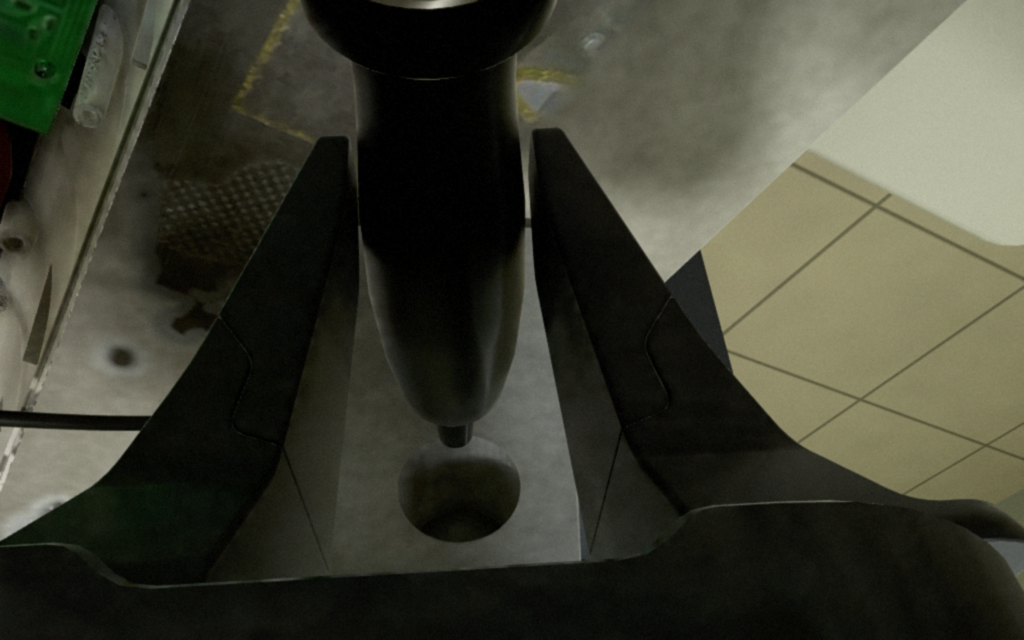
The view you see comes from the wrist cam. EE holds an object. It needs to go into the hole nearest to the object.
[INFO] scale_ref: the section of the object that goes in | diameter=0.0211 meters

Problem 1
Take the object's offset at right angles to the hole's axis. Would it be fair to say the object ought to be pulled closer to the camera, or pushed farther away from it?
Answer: pulled
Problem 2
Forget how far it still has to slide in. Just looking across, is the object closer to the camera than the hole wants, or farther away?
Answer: farther away
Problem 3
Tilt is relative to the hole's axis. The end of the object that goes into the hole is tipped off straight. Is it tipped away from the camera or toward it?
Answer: away
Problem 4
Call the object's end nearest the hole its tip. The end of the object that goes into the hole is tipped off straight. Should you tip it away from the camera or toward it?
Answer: toward
